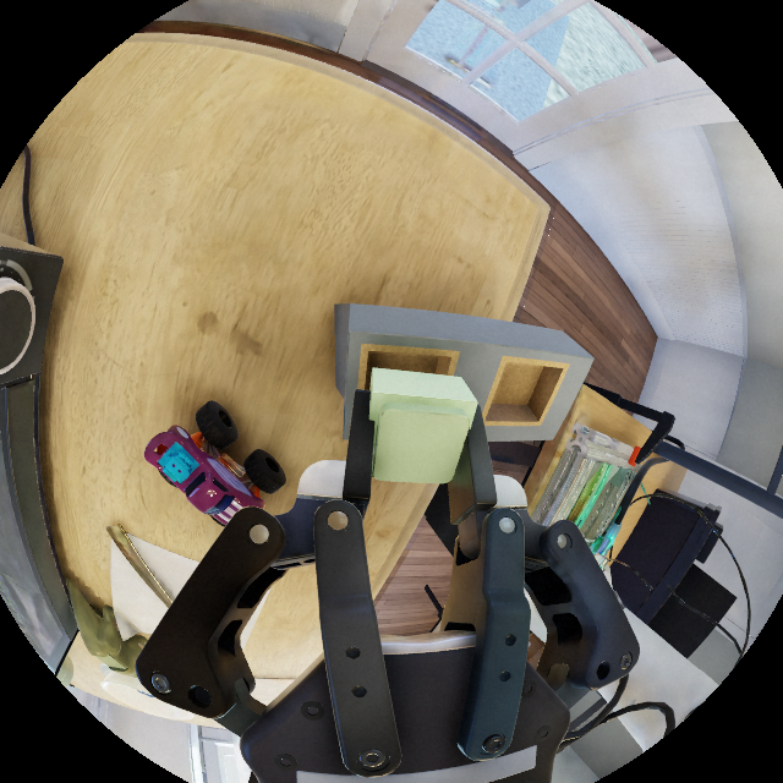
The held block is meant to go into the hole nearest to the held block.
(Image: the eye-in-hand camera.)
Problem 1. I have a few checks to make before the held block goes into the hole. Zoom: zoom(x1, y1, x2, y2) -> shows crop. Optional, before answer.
zoom(300, 260, 520, 480)
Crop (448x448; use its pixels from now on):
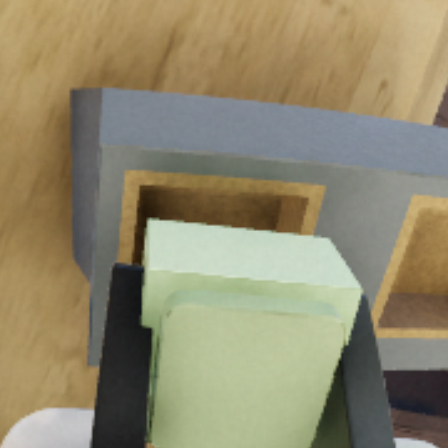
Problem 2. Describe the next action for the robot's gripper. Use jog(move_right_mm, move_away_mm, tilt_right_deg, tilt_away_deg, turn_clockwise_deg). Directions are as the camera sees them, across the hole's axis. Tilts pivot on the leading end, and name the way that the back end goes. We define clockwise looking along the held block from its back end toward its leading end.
jog(-0.3, -0.1, 0, 10, -1)
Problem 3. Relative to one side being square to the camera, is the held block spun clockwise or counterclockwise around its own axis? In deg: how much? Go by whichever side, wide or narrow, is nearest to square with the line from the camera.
21 degrees clockwise
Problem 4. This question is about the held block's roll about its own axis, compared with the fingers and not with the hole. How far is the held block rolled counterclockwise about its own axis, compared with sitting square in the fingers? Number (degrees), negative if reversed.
1
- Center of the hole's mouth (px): (213, 262)
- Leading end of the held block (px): (226, 309)
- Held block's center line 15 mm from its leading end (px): (237, 356)
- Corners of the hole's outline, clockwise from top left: (139, 184), (309, 197), (274, 326), (126, 321)
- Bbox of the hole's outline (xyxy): [126, 184, 309, 326]
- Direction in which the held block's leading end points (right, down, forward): [-0.06, -0.43, 0.90]
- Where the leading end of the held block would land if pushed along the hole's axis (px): (215, 262)
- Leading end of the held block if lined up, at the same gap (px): (225, 309)
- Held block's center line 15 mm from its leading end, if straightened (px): (240, 368)
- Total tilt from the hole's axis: 10 degrees
